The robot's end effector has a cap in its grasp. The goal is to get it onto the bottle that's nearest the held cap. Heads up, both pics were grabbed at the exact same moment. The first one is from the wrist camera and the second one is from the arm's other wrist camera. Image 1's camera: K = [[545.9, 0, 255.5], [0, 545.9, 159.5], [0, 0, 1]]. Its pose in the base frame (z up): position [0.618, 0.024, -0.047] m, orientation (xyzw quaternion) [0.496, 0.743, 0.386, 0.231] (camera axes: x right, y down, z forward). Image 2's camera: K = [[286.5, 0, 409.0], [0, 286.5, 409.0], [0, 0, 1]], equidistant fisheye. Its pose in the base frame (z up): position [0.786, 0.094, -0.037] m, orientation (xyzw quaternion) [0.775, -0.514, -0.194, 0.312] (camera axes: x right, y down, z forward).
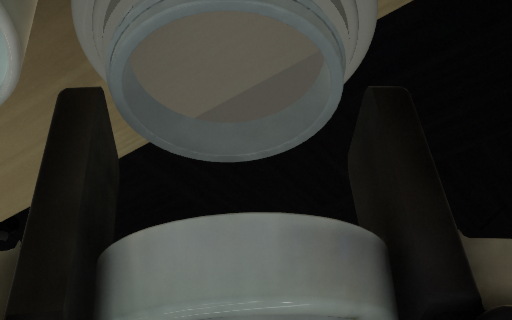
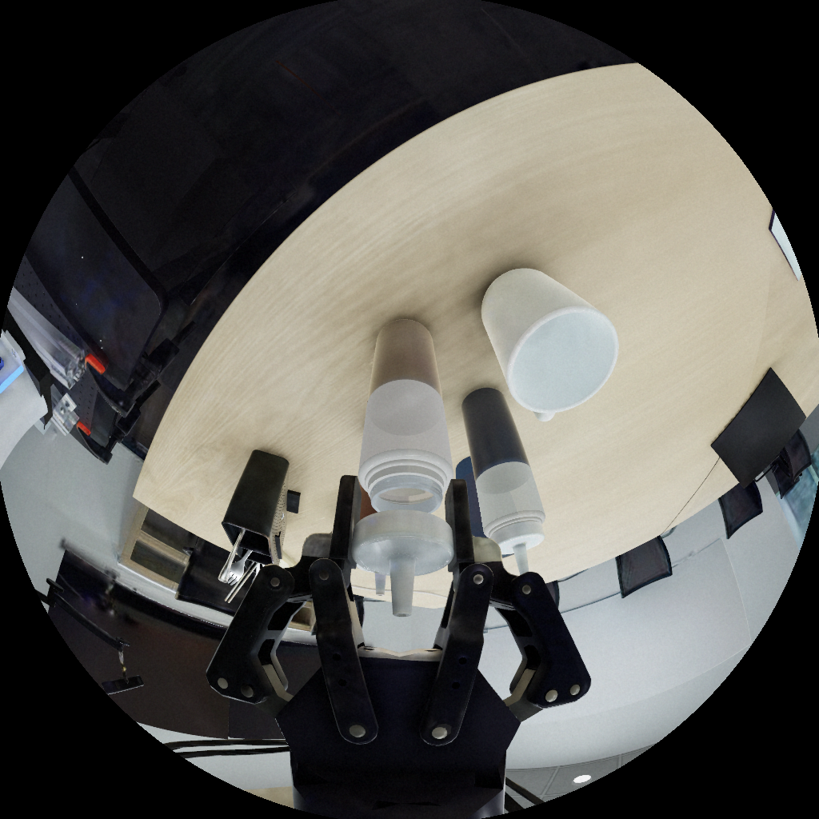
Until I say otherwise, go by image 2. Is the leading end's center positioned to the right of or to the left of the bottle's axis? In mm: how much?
Left, 1.7 mm
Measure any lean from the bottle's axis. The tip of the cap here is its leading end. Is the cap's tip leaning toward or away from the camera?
It's leaning away from the camera.
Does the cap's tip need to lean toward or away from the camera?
It needs to lean toward the camera.
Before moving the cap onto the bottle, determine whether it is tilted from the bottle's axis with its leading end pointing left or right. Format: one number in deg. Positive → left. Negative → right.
-1
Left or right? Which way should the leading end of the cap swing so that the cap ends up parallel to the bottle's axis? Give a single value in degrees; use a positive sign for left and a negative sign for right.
1
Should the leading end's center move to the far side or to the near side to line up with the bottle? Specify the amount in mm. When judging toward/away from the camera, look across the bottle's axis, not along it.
Far side, 12.2 mm
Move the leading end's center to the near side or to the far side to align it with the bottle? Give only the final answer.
Far side
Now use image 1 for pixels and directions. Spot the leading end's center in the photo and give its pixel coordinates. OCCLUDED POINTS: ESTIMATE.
[243, 267]
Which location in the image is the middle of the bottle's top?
[227, 95]
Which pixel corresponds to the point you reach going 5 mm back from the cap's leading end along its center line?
[245, 302]
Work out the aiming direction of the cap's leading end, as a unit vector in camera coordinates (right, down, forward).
[-0.05, -0.88, 0.48]
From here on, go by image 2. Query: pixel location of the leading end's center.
[402, 536]
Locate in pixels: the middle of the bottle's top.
[406, 504]
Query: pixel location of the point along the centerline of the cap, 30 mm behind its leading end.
[402, 606]
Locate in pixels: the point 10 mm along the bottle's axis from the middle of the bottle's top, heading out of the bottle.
[406, 522]
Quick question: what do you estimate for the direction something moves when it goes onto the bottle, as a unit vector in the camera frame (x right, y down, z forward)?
[-0.02, -0.68, 0.73]
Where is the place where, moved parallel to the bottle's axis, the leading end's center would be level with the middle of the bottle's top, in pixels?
[402, 491]
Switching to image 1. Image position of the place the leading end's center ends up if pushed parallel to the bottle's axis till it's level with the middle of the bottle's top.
[240, 146]
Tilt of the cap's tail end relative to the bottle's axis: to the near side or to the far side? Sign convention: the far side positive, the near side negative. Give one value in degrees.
8
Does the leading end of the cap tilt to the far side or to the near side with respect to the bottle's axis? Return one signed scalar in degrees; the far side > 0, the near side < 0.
-8
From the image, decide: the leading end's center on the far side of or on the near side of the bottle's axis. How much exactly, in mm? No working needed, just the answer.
Far side, 12.2 mm
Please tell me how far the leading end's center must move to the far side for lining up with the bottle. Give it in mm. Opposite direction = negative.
-12.2
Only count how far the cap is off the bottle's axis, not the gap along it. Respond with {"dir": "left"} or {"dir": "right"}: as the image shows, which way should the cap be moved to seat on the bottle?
{"dir": "left"}
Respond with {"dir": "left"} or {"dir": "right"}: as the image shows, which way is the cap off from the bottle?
{"dir": "right"}
